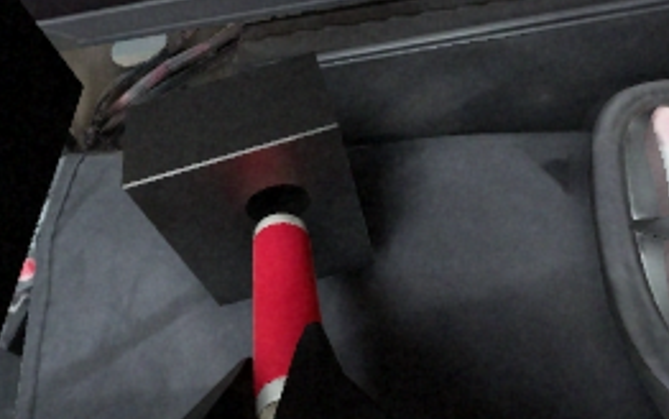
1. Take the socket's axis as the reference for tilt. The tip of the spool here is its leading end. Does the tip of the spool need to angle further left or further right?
Further left
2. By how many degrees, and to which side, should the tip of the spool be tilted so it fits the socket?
4° to the left
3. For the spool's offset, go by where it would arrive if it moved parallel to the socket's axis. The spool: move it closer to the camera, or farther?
Closer
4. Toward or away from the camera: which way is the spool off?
Away from the camera
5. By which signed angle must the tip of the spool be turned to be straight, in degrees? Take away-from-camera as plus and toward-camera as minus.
-17°
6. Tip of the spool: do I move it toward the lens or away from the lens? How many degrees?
Toward the lens, 17°
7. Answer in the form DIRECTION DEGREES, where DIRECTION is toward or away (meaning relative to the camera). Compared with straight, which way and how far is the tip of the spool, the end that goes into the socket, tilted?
away 17
